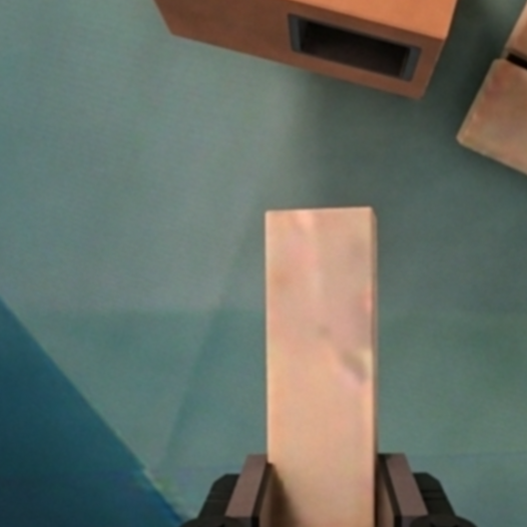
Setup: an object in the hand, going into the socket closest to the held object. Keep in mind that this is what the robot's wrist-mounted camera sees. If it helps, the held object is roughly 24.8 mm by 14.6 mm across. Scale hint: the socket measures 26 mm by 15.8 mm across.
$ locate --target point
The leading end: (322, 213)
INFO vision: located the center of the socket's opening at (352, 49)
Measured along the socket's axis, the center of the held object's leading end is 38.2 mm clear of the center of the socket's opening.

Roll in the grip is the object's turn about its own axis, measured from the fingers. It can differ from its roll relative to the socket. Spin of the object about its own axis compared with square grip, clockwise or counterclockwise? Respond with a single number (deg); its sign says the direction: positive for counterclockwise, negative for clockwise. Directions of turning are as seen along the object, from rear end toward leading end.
8.3
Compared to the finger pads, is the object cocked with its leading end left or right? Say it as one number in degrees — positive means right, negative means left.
0.0
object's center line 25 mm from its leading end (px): (323, 318)
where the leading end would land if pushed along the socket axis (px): (364, 59)
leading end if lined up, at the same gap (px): (310, 207)
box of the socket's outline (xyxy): [297, 18, 411, 77]
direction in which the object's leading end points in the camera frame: [-0.01, -1.00, -0.02]
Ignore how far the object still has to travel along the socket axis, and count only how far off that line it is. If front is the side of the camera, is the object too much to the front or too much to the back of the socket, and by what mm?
Too much to the back, 3 mm.
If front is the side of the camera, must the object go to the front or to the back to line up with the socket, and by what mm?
To the front, 3 mm.
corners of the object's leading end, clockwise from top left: (264, 210), (372, 206), (376, 216), (278, 220)
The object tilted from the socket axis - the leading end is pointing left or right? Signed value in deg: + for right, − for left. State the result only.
-15.7
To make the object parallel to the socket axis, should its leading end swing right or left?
right
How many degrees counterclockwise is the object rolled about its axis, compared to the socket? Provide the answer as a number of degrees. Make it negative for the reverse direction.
8.1
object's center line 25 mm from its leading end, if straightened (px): (295, 315)
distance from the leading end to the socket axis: 5 mm
